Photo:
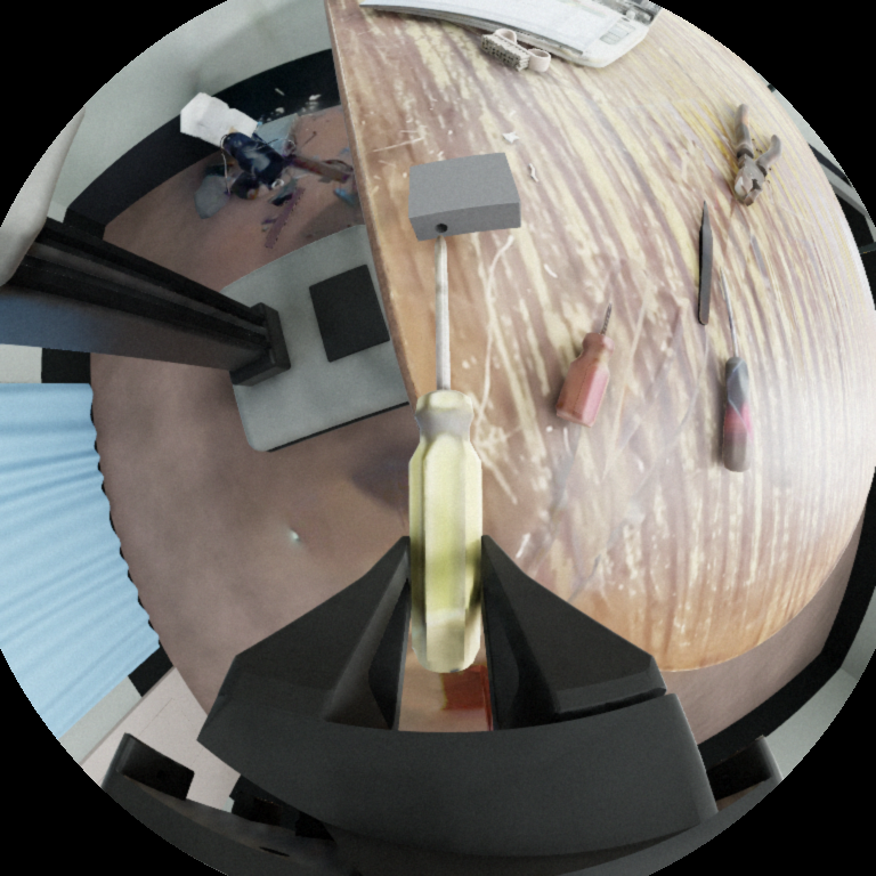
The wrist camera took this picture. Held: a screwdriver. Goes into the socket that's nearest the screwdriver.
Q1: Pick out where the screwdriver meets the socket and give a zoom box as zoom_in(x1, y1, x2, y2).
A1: zoom_in(390, 180, 510, 300)
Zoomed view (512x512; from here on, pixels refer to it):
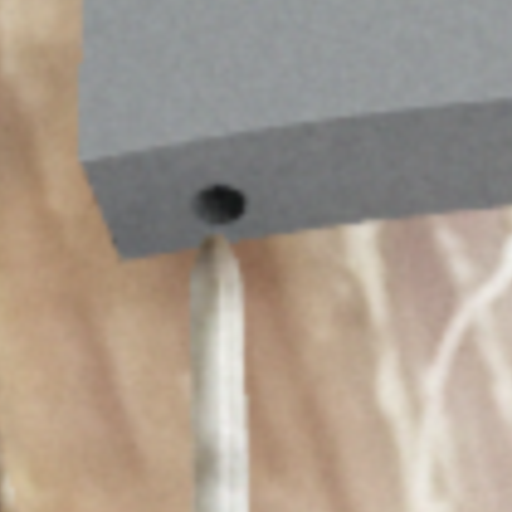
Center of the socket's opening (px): (218, 205)
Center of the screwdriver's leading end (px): (214, 237)
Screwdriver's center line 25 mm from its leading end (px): (217, 439)
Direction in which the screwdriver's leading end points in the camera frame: [-0.01, -0.99, 0.12]
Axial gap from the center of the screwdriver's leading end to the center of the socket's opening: 7 mm
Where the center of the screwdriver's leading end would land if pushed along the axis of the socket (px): (211, 193)
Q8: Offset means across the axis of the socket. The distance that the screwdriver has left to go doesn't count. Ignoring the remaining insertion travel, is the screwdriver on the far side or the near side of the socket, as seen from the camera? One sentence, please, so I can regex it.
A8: It is on the near side.
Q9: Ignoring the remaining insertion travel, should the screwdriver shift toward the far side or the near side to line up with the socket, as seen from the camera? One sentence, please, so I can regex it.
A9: It should shift toward the far side.
